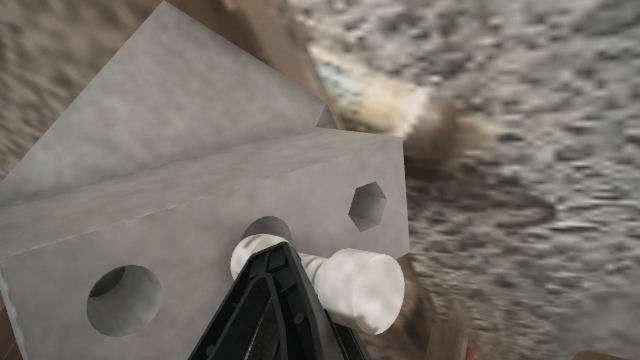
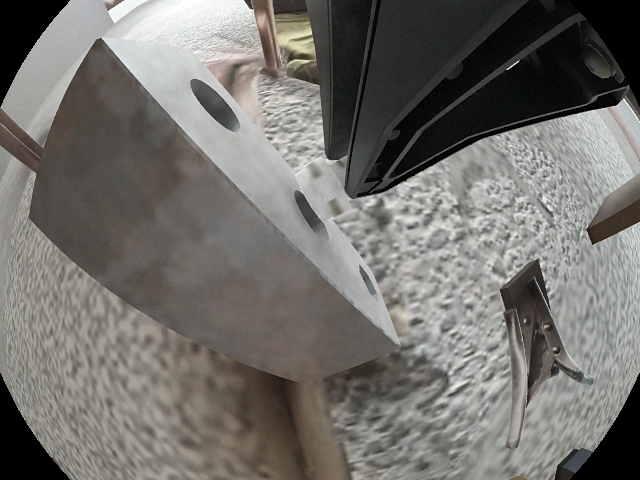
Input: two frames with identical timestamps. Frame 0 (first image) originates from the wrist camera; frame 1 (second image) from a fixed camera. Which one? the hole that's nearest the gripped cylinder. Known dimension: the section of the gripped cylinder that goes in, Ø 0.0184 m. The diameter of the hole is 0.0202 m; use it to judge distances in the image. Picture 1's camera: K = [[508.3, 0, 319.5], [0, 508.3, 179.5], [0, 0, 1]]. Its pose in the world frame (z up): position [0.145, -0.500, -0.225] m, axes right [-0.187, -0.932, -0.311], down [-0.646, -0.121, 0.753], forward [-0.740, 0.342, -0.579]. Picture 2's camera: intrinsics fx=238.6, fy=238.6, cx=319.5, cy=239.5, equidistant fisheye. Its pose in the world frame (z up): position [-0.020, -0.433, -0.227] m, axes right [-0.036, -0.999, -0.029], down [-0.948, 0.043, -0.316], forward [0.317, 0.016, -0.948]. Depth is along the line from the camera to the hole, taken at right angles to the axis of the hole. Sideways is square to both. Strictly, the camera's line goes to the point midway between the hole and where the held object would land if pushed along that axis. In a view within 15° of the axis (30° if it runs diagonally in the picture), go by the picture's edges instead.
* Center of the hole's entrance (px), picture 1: x=266, y=246
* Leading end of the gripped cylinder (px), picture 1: x=252, y=262
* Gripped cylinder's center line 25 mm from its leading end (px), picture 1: x=305, y=275
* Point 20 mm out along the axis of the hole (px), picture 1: x=302, y=263
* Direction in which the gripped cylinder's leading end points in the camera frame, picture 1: [-0.68, -0.03, 0.73]
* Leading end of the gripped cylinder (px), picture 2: x=307, y=199
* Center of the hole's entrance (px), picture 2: x=312, y=215
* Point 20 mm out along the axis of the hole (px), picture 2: x=364, y=183
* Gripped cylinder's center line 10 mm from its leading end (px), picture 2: x=336, y=182
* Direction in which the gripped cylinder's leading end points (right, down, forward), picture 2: [-0.86, 0.49, 0.11]
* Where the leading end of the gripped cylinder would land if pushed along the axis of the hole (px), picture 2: x=300, y=204
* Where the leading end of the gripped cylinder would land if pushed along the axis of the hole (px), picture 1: x=248, y=259
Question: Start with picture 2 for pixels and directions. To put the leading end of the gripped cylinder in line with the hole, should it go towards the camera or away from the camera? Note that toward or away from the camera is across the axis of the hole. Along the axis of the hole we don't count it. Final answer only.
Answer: Away
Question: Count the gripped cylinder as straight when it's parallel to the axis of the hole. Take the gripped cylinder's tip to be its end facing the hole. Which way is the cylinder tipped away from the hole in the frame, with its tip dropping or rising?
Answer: rising
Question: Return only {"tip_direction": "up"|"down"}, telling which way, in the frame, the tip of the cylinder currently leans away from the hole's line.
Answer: {"tip_direction": "up"}
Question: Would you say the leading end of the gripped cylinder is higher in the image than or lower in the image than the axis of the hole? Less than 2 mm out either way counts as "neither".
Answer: Higher
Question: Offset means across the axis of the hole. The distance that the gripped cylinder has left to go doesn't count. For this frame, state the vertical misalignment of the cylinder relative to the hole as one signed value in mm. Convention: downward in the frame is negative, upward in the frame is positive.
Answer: +5.2 mm
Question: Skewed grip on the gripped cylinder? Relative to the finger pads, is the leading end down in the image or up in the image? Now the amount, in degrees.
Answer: 3° down
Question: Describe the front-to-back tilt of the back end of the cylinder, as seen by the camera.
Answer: Leaning away from the camera
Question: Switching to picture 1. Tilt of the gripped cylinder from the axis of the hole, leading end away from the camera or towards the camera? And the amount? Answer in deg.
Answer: 1° towards
